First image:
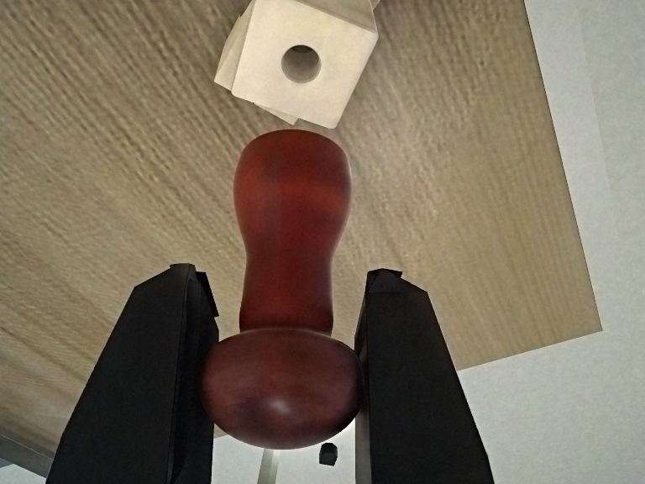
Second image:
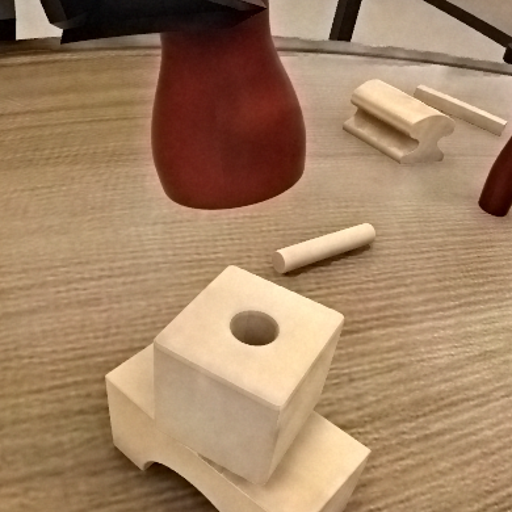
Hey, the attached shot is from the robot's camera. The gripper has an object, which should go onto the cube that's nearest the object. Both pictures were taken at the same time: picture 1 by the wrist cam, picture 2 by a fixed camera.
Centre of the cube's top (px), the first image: (301, 66)
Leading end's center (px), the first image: (294, 165)
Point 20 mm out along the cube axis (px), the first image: (299, 106)
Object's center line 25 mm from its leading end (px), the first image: (289, 268)
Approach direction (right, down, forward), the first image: [-0.02, -0.69, 0.72]
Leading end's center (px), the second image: (233, 176)
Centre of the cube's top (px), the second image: (253, 325)
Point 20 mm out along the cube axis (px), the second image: (268, 244)
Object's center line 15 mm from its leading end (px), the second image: (222, 91)
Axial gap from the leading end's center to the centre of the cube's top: 31.5 mm
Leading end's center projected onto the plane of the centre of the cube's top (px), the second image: (216, 314)
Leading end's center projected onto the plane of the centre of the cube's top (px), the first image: (297, 95)
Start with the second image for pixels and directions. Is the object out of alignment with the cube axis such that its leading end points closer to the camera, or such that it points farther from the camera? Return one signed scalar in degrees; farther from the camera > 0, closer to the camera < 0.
-2.8
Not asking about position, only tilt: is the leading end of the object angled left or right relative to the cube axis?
Right
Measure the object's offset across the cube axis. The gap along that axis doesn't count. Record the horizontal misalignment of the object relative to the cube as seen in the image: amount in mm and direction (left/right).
7.7 mm left
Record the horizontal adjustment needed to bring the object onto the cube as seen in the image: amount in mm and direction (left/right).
7.7 mm right
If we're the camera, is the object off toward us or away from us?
away from us
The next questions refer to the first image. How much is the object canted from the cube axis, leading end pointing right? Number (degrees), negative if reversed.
+0.7
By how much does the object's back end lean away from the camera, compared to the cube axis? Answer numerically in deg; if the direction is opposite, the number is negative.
+15.5
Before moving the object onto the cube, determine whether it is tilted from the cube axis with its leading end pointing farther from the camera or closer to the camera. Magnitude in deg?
15.5° closer
